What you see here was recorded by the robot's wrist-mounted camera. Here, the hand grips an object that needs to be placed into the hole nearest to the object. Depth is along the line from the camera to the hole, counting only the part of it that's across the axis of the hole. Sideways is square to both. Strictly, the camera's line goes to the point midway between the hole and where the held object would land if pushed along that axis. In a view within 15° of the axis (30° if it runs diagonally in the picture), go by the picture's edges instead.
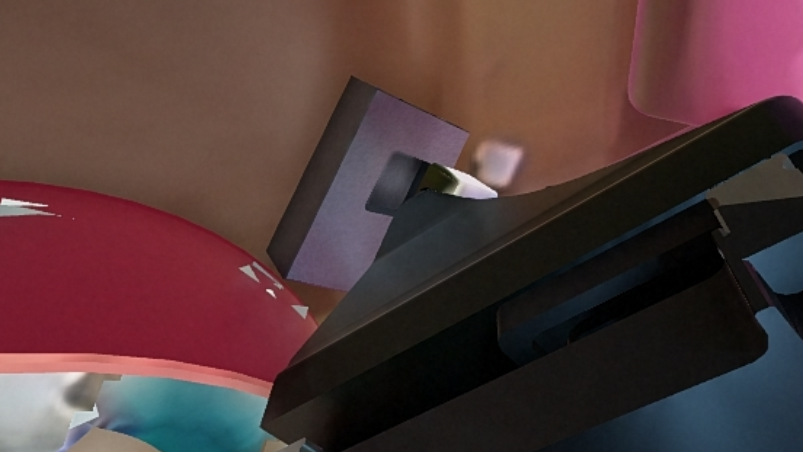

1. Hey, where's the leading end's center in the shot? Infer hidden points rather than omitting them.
(437, 199)

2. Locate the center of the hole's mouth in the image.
(400, 187)

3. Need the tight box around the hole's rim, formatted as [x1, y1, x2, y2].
[363, 147, 436, 223]

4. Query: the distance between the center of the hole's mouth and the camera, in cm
20.3 cm

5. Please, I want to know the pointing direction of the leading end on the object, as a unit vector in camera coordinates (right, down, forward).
[-0.57, -0.27, 0.78]

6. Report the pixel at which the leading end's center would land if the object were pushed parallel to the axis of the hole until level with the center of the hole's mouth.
(408, 178)

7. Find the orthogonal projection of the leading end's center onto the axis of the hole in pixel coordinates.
(429, 208)

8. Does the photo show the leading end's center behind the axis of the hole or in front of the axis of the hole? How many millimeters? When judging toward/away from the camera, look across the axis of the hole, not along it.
behind, 0.5 mm

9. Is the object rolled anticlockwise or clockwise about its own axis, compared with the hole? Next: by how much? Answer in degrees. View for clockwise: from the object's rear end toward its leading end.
anticlockwise, 0.2 degrees

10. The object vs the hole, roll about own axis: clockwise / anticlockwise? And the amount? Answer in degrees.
anticlockwise, 0.2 degrees

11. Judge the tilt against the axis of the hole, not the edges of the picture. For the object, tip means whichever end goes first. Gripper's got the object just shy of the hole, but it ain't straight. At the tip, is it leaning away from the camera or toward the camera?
Toward

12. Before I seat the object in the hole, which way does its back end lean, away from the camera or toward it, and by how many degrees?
Away from the camera, by 4.2 degrees.

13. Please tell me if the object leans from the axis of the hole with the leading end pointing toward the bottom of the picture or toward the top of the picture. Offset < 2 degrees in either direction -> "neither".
neither

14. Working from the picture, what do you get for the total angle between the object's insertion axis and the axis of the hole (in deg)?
4.2 degrees
